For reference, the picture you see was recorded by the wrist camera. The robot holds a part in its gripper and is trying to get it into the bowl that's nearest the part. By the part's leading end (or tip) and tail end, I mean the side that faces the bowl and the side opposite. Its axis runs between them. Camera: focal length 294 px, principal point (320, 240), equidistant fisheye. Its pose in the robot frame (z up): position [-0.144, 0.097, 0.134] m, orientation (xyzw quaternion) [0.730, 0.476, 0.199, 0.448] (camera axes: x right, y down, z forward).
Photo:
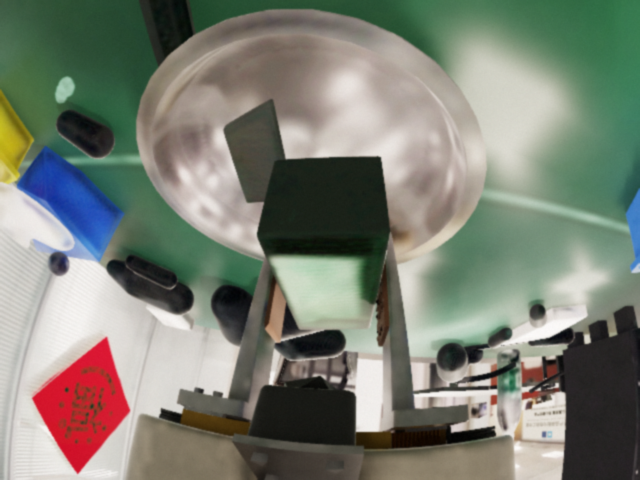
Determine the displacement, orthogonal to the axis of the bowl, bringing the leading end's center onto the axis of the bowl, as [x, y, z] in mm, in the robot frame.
[-21.4, -10.4, 0.0]
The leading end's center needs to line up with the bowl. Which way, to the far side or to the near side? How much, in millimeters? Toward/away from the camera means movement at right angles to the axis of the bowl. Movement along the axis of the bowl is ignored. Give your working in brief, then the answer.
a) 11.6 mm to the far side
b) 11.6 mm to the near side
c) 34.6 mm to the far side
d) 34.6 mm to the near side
Leading end at (333, 229), bowl at (300, 194)
Gap along the axis ≈ 10.6 mm
Pushed straight in, it lands at (335, 213)
Its miss has a component of 13.0 px to the far side
Scale that way ≈ 1.12 px/mm
Offset = 13.0 / 1.12 = 11.6 mm
Final answer: b
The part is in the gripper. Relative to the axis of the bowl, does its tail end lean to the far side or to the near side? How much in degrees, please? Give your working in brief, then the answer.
If it were straight, the part would be seen about 56° from end-on
It's seen about 53° from end-on
Its tail end leans 56 - 53 = 3° to the near side, so its leading end points to the far side
Final answer: Near side, 3°
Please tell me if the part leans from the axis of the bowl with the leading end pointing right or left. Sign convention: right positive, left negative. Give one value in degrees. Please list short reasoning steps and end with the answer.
Leading end at (333, 229)
30 mm back along its center line: (330, 277)
If it were straight, that would be at (326, 279)
The difference has a component of 4.0 px right
At about 2.02 px/mm, that's 4.0 / 2.02 = 2.0 mm
Its tail end leans asin(2.0 / 30) = 4° that way, so its leading end points left
Final answer: -4
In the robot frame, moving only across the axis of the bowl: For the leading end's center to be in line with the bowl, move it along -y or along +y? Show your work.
Move right ≈ -20.7 mm, along [0.57, 0.82, 0.00]
Move to the far side ≈ -11.6 mm, along [0.82, -0.57, 0.00]
y: -20.7 × 0.82 + -11.6 × -0.57 = -10.4 mm
Final answer: -y
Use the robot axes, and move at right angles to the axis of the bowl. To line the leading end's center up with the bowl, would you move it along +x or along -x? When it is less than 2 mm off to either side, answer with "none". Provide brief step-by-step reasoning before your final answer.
Move right ≈ -20.7 mm, along [0.57, 0.82, 0.00]
Move to the far side ≈ -11.6 mm, along [0.82, -0.57, 0.00]
x: -20.7 × 0.57 + -11.6 × 0.82 = -21.3 mm
Final answer: -x
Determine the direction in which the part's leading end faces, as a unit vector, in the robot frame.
[0.02, -0.09, -1.00]
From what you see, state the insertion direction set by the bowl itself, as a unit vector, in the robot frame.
[0.00, 0.00, -1.00]
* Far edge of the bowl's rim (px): (294, 264)
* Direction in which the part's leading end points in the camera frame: [0.06, -0.82, 0.57]
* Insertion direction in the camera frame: [0.14, -0.84, 0.52]
